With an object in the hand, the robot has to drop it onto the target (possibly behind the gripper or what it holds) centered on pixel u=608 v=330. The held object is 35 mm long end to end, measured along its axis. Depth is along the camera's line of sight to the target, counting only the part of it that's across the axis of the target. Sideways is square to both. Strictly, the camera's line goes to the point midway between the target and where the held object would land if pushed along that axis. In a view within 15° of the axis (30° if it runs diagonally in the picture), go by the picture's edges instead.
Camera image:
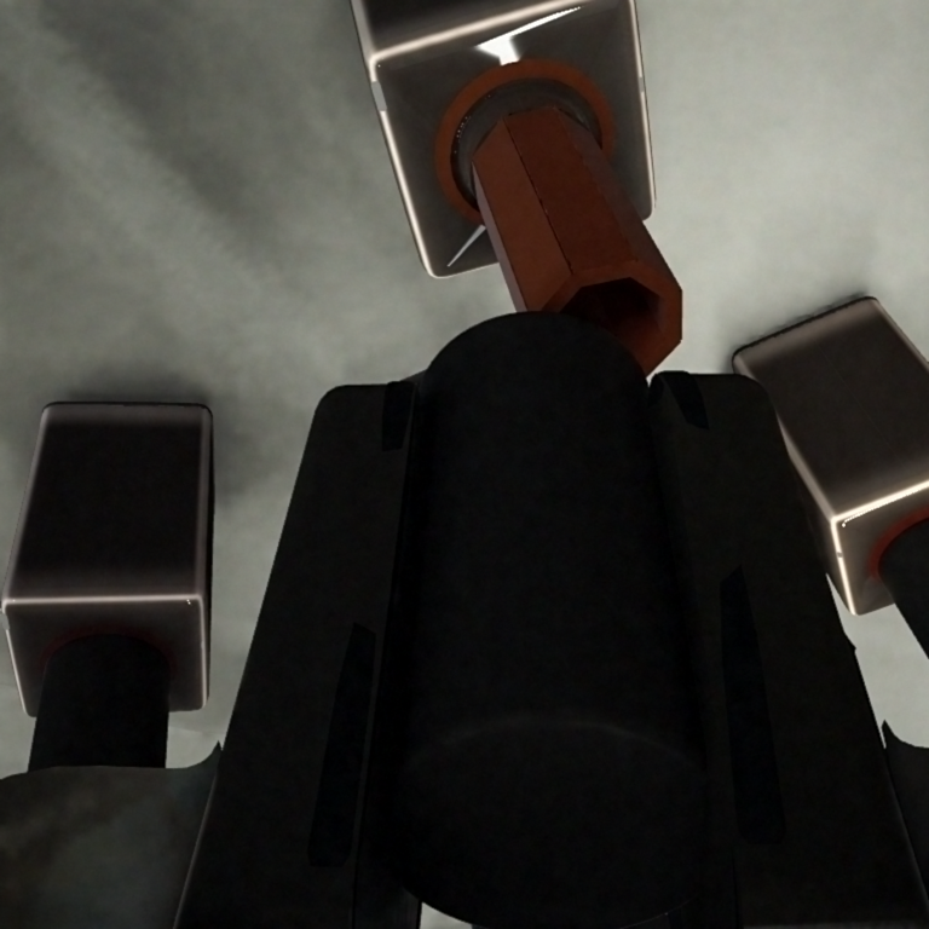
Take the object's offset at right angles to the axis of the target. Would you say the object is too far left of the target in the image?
Yes
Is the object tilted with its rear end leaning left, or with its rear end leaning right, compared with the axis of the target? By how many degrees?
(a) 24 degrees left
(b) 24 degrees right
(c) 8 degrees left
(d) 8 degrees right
c
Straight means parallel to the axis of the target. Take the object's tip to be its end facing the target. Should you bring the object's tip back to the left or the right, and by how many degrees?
The left, 8°
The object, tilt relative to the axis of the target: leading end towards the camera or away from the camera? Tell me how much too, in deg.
Away, 9 degrees
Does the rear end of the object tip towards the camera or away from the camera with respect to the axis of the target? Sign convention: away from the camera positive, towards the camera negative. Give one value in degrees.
-9
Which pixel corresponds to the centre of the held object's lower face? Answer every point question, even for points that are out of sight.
(532, 413)
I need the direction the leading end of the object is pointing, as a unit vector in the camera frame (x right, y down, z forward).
[0.02, -0.59, 0.80]
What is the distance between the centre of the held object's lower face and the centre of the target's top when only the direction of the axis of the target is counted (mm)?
8.4 mm
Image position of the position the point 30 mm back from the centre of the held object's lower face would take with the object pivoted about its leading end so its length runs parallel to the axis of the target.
(654, 779)
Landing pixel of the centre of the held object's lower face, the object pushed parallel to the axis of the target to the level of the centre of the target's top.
(510, 346)
